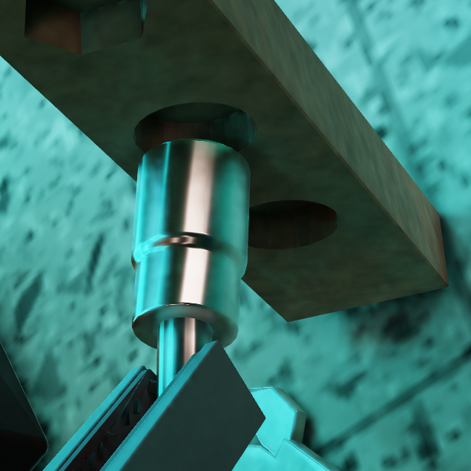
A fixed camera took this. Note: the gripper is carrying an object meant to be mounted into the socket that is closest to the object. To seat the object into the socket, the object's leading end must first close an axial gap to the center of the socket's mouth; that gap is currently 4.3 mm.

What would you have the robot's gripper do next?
Swing the object's rear end 6° right and 5° away from the camera, pivoting on its leading end. Move the object 9.2 mm toward the camera. Then push it straight in.

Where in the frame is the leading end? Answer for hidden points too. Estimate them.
(194, 168)

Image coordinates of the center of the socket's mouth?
(195, 133)

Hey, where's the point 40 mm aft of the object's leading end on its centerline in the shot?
(185, 322)

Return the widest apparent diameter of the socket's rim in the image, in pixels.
125 px

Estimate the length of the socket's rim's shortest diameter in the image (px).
60 px

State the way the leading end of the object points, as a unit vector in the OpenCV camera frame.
[0.06, -0.82, 0.57]

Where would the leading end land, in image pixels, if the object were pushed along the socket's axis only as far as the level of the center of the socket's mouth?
(193, 152)
